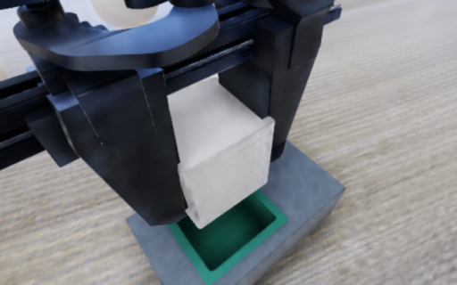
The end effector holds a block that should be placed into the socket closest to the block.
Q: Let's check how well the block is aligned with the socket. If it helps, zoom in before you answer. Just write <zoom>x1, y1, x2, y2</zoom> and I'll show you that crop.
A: <zoom>100, 55, 330, 285</zoom>
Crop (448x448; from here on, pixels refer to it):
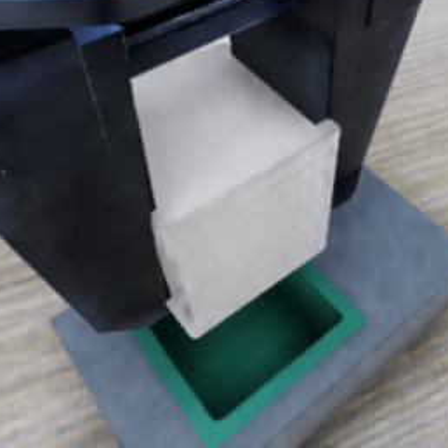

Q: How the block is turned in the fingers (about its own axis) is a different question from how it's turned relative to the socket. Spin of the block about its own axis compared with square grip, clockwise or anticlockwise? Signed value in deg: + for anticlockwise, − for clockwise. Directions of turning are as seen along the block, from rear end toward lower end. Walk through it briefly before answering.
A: Across its lower end, its midline runs from (146, 281) to (277, 200)
Square in the fingers, that would run from (147, 282) to (276, 200)
So it's rolled about 1° clockwise
=> -1

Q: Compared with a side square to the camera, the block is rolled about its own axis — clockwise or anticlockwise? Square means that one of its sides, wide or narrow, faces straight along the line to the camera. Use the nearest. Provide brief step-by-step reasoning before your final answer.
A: Across its lower end, its midline runs from (146, 281) to (277, 200)
Square to the camera, that would run from (135, 249) to (294, 228)
So it's rolled about 30° anticlockwise
=> Anticlockwise

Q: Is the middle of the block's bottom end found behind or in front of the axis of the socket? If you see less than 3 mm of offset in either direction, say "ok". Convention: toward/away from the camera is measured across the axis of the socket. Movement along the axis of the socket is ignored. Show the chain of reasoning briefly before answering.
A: Lower end at (215, 238), socket at (235, 308)
Gap along the axis ≈ 14.8 mm
Pushed straight in, it lands at (221, 276)
Its miss has a component of 33.2 px away from the viewer
Scale that way ≈ 4.44 px/mm
Offset = 33.2 / 4.44 = 7.5 mm
=> Behind

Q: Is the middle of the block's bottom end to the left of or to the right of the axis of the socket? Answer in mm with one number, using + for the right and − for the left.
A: -2.1

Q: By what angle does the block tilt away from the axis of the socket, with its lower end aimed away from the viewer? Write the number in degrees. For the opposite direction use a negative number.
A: -4

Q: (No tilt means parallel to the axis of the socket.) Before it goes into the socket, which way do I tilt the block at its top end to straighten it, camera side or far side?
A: Camera side
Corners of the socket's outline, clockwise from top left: (128, 299), (250, 219), (345, 318), (215, 425)
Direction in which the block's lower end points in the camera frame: [0.02, 0.69, 0.73]
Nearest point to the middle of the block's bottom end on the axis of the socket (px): (231, 272)
